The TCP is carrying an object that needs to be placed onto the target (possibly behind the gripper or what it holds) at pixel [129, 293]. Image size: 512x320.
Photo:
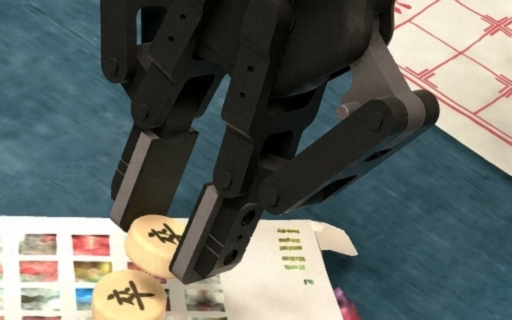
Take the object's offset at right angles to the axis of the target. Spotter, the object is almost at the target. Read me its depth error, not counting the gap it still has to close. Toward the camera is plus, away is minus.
-3 mm
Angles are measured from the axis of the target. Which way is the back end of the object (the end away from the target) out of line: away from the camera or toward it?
Away from the camera
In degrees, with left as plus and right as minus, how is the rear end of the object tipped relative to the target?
-14°
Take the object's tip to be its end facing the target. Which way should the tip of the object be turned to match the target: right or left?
Right
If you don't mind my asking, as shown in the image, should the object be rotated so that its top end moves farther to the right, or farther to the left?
Its top end should move 14° farther to the left.
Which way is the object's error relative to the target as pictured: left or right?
Right
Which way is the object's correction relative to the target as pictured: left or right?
Left
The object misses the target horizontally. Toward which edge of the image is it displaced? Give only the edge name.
right
